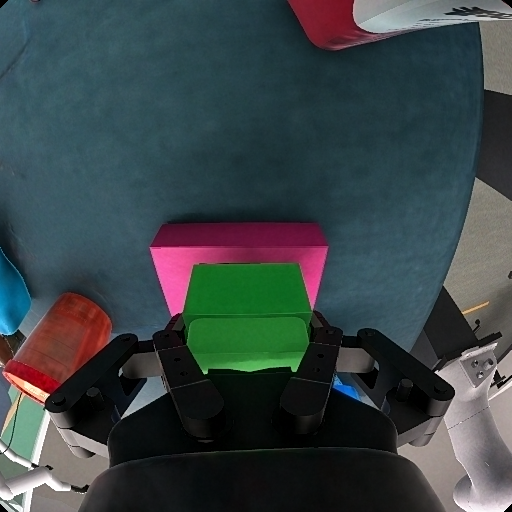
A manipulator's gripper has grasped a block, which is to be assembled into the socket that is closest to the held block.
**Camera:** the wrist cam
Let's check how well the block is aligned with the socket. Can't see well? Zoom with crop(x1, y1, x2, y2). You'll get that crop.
crop(80, 180, 350, 450)
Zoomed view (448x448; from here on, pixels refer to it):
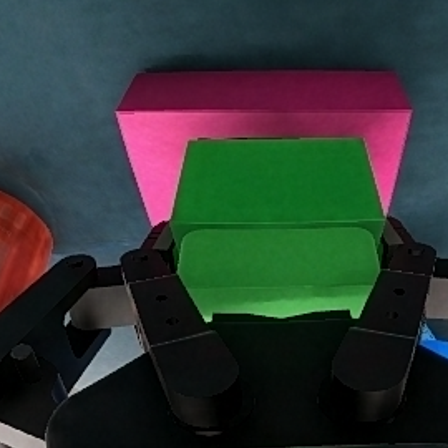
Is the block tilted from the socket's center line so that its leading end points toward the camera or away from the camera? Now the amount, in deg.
toward, 0.2 degrees
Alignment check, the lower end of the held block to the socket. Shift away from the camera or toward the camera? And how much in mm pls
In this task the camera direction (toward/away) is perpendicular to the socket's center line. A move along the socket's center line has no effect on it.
away, 22 mm
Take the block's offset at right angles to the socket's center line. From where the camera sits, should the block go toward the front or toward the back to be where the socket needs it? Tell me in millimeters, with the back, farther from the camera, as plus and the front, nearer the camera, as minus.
+22 mm
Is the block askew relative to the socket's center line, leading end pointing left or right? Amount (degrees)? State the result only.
left, 1.0 degrees
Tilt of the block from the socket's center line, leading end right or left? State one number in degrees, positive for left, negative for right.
+1.0
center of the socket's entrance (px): (276, 193)
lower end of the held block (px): (276, 199)
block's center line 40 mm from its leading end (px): (278, 287)
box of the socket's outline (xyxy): [196, 137, 355, 235]
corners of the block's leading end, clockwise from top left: (187, 139), (364, 137), (345, 242), (208, 245)
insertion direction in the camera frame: [-0.02, -0.60, 0.80]
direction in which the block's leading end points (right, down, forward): [-0.04, -0.61, 0.79]
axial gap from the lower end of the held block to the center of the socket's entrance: 24 mm
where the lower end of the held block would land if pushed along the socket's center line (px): (276, 158)
